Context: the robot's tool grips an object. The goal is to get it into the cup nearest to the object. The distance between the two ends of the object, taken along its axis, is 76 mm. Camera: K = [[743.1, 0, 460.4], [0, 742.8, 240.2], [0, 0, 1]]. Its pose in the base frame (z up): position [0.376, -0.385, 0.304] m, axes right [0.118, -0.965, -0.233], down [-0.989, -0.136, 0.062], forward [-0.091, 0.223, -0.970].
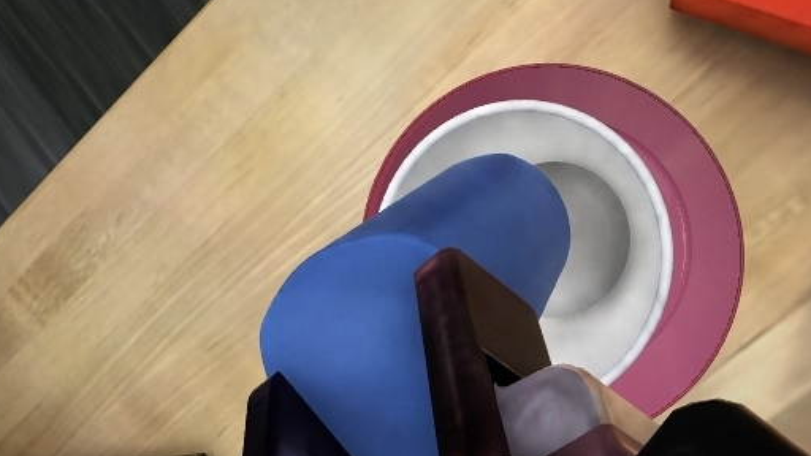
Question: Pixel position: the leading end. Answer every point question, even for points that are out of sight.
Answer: [490, 232]
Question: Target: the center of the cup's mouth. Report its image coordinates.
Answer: [513, 261]
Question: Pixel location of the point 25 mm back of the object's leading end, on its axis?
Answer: [466, 260]
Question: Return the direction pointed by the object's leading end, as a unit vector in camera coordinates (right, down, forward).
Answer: [0.24, -0.26, 0.94]
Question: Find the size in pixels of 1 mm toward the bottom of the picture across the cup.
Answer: 3.9
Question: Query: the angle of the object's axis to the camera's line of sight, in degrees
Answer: 18.7
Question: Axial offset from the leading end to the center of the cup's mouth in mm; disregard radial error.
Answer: Hard to tell from nearly end-on: roughly 0 to 13 mm. A side view would help.
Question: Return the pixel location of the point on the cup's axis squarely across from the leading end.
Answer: [509, 263]
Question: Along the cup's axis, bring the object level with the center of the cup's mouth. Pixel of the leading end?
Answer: [495, 230]
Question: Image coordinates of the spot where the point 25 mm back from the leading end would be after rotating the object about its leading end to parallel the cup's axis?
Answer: [467, 238]
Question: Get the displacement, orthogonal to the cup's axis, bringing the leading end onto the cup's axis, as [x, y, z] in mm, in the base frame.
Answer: [-7.0, -5.5, 0.0]
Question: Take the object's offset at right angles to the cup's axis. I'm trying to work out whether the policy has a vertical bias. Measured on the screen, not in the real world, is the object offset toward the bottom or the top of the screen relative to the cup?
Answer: Top
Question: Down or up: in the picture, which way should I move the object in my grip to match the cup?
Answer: down
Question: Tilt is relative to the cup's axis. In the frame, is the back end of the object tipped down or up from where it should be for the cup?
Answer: down
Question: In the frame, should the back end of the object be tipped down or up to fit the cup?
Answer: up
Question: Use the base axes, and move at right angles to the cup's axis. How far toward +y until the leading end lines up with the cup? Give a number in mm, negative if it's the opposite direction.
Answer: -5.5
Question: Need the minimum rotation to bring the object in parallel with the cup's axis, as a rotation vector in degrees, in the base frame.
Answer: [0, 11, 0]
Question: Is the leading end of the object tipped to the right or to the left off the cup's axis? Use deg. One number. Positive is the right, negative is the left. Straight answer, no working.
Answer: 0.9
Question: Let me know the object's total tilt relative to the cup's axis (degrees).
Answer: 11.3
